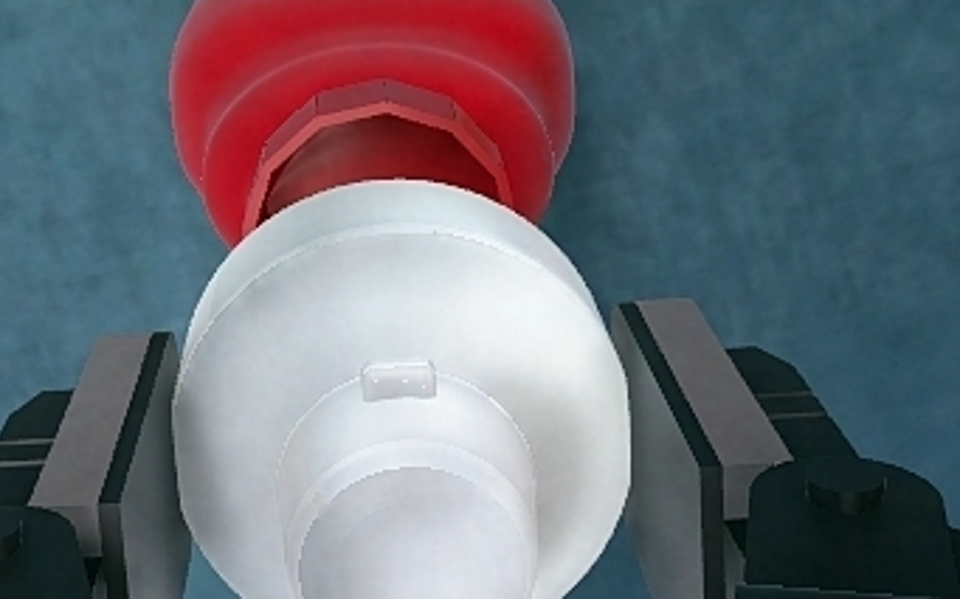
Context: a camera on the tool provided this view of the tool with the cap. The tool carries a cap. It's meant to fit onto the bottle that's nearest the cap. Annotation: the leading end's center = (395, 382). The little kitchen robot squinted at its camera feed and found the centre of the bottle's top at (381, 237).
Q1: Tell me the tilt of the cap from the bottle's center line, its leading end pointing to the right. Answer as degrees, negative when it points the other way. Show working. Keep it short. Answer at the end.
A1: Leading end at (395, 382)
30 mm back along its center line: (410, 536)
If it were straight, that would be at (406, 535)
The difference has a component of 3.0 px to the right
At about 12.6 px/mm, that's 3.0 / 12.6 = 0.2 mm
Its back end leans asin(0.2 / 30) = 0° that way
Answer: 0

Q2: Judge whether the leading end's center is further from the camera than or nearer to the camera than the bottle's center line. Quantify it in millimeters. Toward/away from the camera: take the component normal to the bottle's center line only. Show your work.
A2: Leading end at (395, 382), bottle at (381, 237)
Gap along the axis ≈ 52.3 mm
Pushed straight on, it lands at (383, 216)
Its miss has a component of 20.7 px nearer to the camera
Scale that way ≈ 7.46 px/mm
Offset = 20.7 / 7.46 = 2.8 mm
Answer: Nearer, 2.8 mm

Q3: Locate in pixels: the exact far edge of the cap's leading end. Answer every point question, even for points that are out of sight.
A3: (409, 576)

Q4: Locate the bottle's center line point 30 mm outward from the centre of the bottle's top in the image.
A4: (387, 324)

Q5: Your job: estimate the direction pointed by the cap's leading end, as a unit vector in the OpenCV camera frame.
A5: [0.02, -0.21, 0.98]
